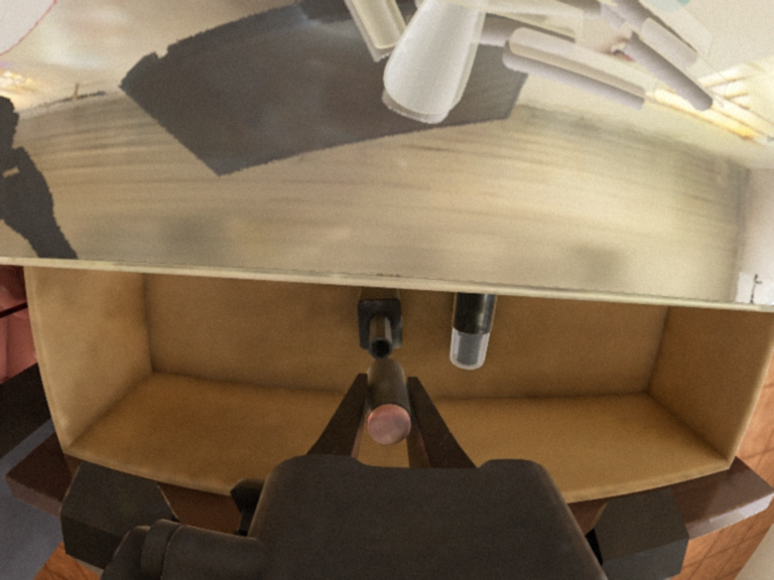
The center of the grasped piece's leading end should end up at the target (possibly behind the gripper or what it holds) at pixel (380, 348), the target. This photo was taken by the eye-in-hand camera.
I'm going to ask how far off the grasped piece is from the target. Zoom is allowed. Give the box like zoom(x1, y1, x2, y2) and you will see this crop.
zoom(310, 310, 450, 450)
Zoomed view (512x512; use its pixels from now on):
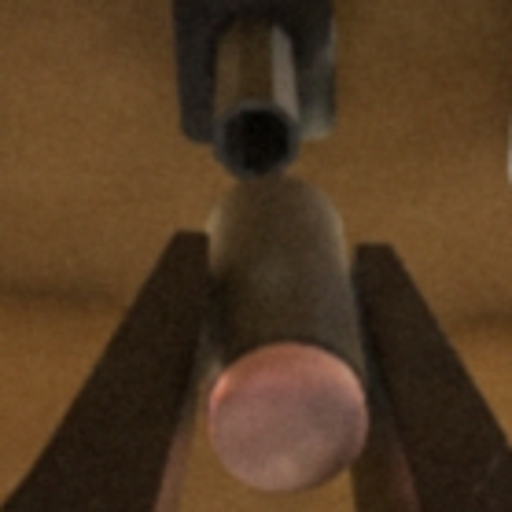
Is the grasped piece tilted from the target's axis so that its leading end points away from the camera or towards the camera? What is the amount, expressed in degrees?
Away, 1 degree
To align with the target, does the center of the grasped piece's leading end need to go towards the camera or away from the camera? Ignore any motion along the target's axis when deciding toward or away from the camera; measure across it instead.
Towards
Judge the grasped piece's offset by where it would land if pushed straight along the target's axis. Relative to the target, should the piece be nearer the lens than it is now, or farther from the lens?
Nearer
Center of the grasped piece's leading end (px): (274, 237)
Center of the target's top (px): (255, 140)
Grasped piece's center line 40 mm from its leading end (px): (286, 395)
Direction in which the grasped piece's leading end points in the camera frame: [-0.03, -0.20, 0.98]
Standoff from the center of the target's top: 24 mm
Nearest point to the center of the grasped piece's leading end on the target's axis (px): (256, 212)
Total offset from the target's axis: 4 mm
